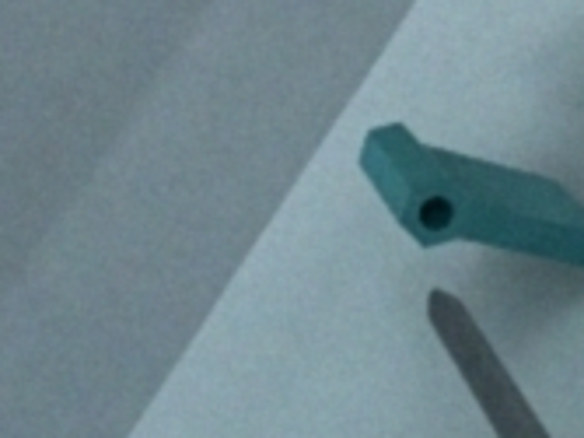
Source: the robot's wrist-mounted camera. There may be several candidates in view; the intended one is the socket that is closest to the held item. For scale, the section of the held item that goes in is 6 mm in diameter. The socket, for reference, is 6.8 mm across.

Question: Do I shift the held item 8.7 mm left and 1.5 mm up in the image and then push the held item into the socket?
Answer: Not yet. That move goes the wrong way. Swing the held item's tail end 3° up in the image, pivoting on its leading end. Shift the held item 8.7 mm right and 1.5 mm up in the image. Then slide it straight in.
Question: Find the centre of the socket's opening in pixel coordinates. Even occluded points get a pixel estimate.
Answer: (436, 213)
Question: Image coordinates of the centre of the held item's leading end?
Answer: (434, 294)
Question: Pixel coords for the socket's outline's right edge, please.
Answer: (454, 211)
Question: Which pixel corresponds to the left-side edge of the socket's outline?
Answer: (418, 215)
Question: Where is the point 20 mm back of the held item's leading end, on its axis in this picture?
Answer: (469, 350)
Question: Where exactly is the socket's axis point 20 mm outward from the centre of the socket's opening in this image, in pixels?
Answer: (464, 250)
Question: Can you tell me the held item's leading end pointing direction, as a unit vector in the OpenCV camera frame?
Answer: [-0.34, -0.39, 0.85]
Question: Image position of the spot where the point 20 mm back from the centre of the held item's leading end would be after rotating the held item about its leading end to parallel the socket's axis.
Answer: (467, 344)
